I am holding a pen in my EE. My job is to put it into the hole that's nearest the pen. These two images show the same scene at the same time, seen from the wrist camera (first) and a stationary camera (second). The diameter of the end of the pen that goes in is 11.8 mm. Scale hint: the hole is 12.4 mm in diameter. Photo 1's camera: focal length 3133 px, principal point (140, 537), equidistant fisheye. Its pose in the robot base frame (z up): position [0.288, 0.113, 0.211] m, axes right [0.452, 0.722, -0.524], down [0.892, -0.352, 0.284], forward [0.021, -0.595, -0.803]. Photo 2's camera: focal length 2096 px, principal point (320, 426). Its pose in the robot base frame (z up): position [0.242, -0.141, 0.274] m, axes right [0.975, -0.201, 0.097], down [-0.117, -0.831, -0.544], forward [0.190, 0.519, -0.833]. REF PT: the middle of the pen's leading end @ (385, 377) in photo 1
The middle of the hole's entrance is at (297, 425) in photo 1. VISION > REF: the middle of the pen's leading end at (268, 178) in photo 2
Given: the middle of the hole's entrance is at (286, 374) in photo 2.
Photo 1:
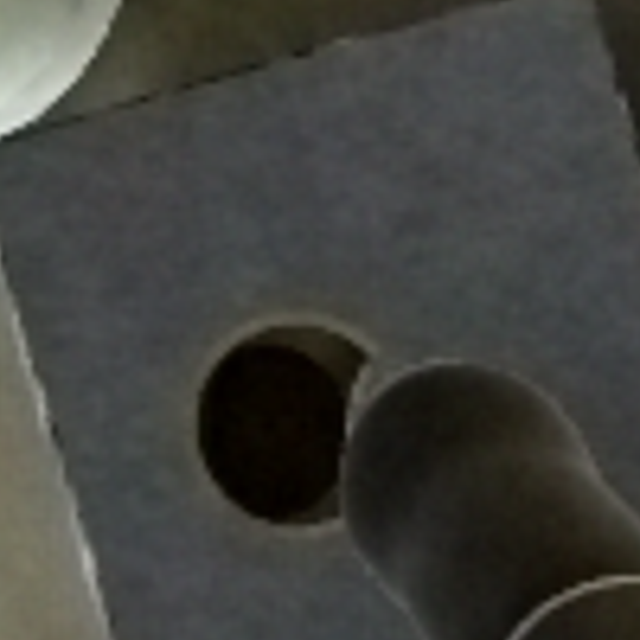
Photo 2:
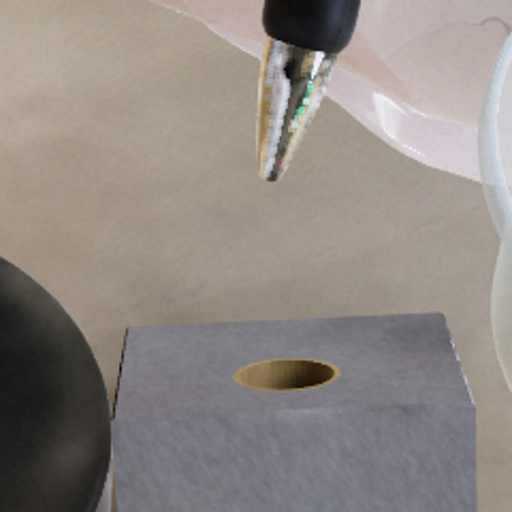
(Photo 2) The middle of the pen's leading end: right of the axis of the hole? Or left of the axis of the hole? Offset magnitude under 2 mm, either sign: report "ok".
ok

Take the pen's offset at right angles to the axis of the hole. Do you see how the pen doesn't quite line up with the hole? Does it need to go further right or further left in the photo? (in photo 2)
It needs to go further right.

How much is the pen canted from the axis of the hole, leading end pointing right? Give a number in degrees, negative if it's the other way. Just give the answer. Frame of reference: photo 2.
-16

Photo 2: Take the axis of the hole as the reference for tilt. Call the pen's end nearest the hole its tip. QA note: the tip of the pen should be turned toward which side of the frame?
Right

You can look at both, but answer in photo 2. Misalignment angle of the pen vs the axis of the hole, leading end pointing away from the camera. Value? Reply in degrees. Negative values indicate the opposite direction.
1

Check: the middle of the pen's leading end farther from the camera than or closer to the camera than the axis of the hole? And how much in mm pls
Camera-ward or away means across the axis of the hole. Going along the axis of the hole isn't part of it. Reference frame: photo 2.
3 mm farther

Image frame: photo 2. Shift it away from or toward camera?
Toward
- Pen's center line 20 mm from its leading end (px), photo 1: (458, 480)
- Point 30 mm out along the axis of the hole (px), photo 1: (348, 414)
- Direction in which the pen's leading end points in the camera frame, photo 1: [-0.10, -0.29, 0.95]
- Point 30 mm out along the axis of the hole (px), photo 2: (277, 147)
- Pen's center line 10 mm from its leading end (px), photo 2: (287, 103)
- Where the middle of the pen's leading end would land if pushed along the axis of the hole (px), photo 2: (276, 367)
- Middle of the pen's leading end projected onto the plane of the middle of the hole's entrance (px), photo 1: (337, 391)
